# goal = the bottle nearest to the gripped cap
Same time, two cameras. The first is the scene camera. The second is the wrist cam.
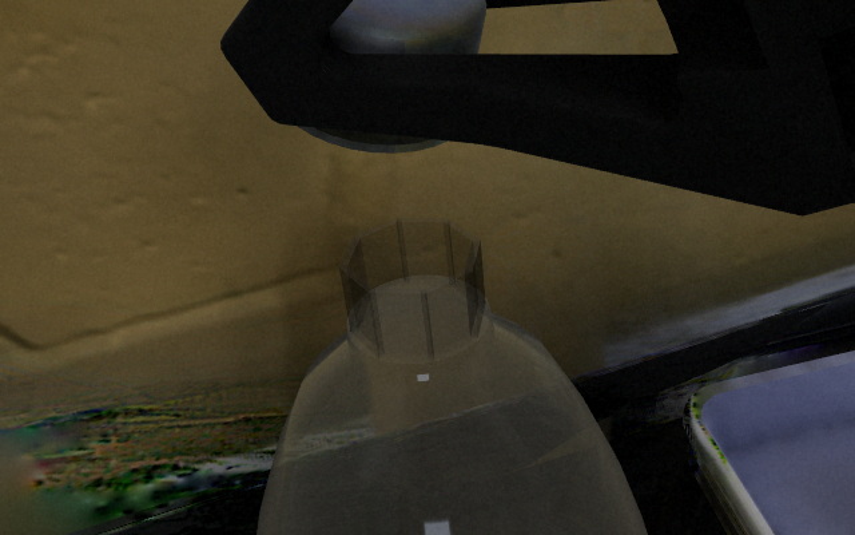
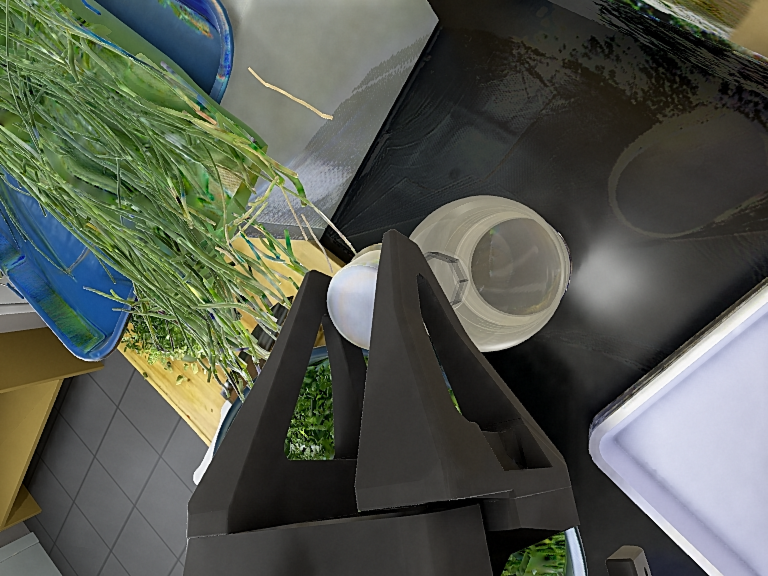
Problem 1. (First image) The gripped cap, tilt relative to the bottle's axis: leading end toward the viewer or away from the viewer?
Away
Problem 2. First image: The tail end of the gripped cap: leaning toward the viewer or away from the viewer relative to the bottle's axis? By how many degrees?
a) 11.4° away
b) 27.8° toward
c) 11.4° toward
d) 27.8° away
c
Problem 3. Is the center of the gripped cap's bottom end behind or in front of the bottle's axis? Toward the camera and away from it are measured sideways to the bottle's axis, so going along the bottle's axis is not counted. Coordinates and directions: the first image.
In front
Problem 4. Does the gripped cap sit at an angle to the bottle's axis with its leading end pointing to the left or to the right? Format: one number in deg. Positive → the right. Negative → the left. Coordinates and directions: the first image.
-11.7
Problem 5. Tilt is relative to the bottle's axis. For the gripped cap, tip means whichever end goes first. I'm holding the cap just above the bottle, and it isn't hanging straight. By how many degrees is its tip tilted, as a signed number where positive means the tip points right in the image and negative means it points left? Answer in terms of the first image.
-11.7°
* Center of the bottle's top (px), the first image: [410, 253]
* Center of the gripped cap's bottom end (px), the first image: [375, 87]
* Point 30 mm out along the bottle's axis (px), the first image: [390, 99]
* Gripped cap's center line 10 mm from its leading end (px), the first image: [381, 32]
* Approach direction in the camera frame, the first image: [0.10, 0.82, 0.57]
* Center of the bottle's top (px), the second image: [429, 283]
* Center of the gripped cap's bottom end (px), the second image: [389, 289]
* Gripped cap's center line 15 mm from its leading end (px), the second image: [370, 305]
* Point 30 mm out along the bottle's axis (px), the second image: [402, 288]
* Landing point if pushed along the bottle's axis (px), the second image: [421, 283]
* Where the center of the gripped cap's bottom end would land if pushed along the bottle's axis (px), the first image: [399, 263]
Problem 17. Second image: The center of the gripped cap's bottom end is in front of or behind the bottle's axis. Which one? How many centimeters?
Behind, 0.34 cm
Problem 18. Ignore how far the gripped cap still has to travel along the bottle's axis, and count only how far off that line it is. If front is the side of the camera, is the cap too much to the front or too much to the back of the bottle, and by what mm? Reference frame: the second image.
Too much to the back, 3.4 mm.
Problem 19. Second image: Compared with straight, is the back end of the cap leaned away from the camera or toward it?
Away from the camera
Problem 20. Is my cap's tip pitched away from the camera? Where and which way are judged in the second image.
No.
